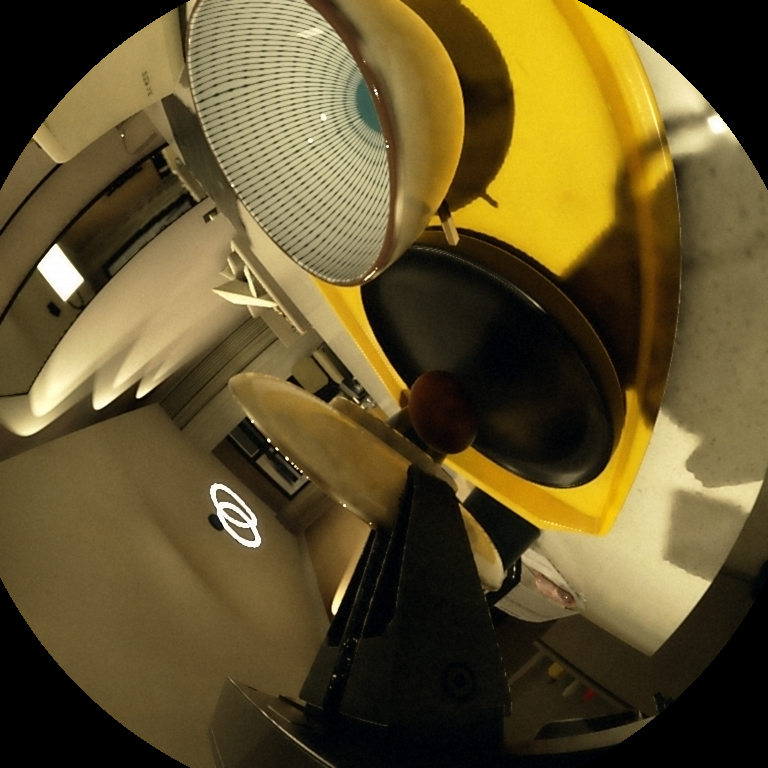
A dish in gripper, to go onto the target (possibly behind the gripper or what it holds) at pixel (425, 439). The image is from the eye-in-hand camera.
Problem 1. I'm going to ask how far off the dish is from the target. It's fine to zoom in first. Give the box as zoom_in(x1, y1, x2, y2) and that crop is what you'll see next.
zoom_in(300, 330, 510, 540)
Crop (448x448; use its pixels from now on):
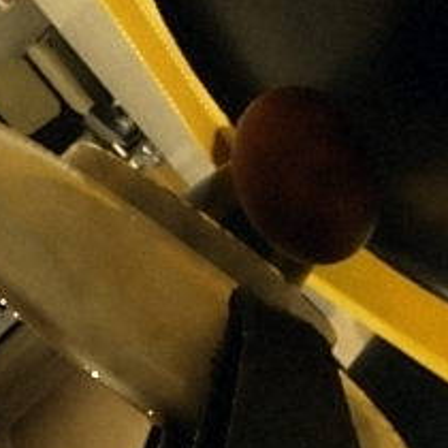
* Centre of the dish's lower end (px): [206, 245]
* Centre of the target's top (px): [266, 232]
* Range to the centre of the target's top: 18.8 cm
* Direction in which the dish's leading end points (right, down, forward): [0.61, -0.75, 0.25]
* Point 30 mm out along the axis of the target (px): [194, 305]
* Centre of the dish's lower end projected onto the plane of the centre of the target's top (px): [250, 201]
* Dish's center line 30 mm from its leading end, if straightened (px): [125, 323]

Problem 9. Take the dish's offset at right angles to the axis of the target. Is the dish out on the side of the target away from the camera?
No

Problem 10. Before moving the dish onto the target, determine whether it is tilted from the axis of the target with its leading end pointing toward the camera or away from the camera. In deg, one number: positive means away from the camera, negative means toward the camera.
0

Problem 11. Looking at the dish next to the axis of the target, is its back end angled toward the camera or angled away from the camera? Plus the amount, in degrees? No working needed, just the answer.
0 deg

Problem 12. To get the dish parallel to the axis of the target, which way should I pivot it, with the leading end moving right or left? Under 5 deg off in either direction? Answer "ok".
Right

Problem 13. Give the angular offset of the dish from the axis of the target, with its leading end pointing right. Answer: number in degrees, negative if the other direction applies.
-8
